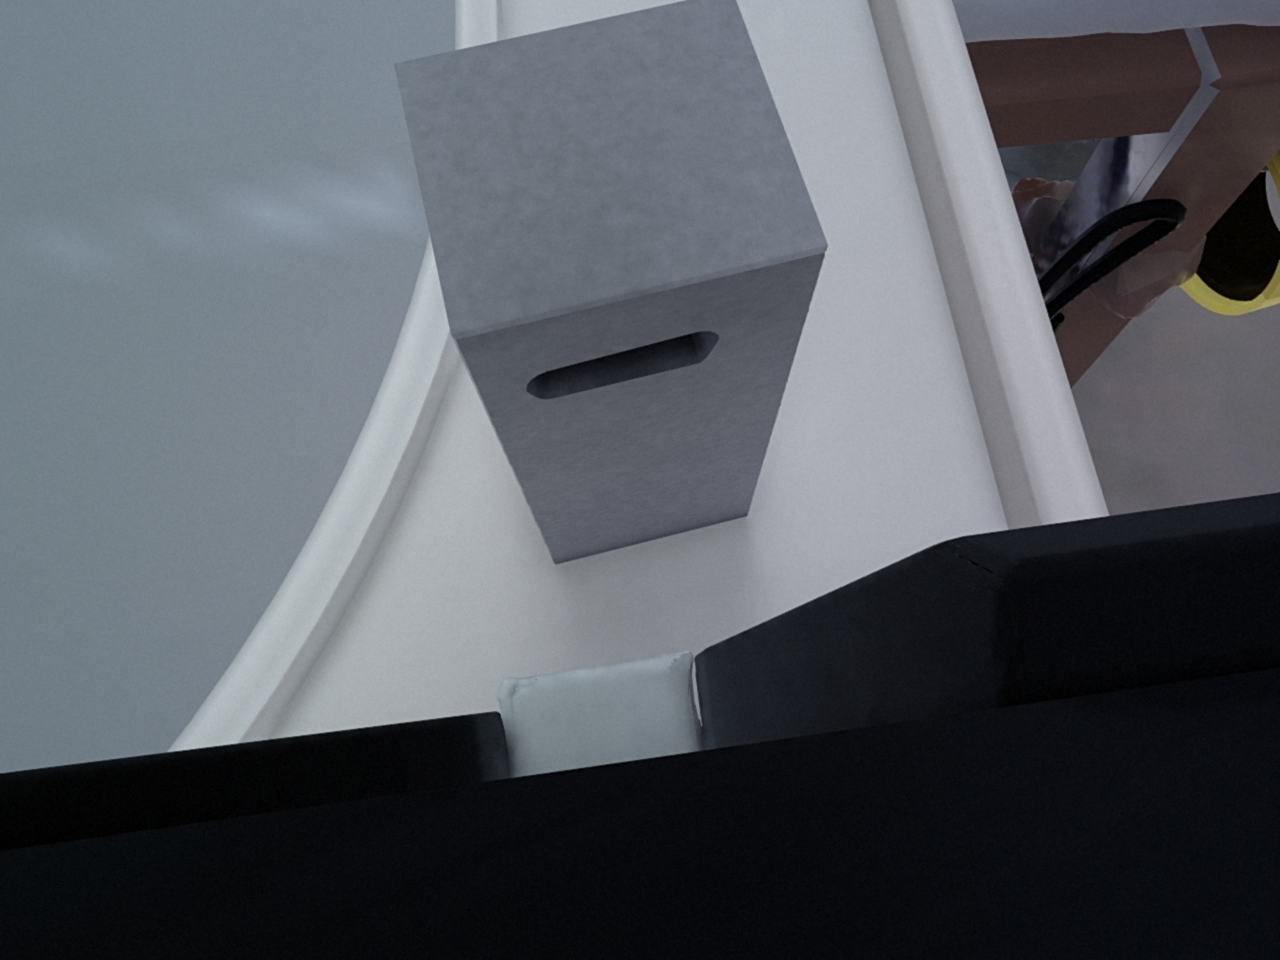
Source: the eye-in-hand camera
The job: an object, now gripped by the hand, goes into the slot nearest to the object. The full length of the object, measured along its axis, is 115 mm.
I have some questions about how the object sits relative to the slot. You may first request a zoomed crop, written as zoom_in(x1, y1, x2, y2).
zoom_in(250, 120, 910, 780)
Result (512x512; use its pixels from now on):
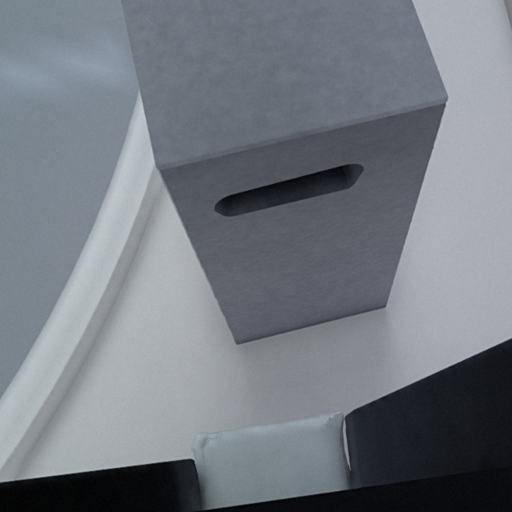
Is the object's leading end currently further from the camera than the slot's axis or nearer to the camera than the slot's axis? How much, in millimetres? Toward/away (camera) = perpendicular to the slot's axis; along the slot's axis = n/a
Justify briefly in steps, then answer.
Leading end at (266, 420), slot at (289, 191)
Gap along the axis ≈ 33.7 mm
Pushed straight in, it lands at (218, 215)
Its miss has a component of 6.7 px further from the camera
Scale that way ≈ 2.74 px/mm
Offset = 6.7 / 2.74 = 2.4 mm
Answer: 2.4 mm further
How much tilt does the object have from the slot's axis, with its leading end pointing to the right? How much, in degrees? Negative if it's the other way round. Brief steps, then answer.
Leading end at (266, 420)
10 mm back along its center line: (274, 491)
If it were straight, that would be at (283, 490)
The difference has a component of 7.9 px to the left
At about 7.15 px/mm, that's 7.9 / 7.15 = 1.1 mm
Its rear end leans asin(1.1 / 10) = 6° that way, so its leading end points to the right
Answer: 6
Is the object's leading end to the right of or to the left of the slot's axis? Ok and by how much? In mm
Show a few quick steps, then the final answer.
Leading end at (266, 420), slot at (289, 191)
Gap along the axis ≈ 33.7 mm
Pushed straight in, it lands at (218, 215)
Its miss has a component of 75.1 px to the left
Scale that way ≈ 6.29 px/mm
Offset = 75.1 / 6.29 = 11.9 mm
Answer: 11.9 mm left
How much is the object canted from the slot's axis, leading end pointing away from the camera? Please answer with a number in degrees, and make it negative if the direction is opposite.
4
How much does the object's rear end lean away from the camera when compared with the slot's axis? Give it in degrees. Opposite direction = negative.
-4
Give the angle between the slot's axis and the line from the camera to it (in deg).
64
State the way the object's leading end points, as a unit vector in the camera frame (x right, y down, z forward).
[-0.13, -0.91, 0.40]
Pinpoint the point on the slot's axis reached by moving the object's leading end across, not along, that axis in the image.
(346, 397)
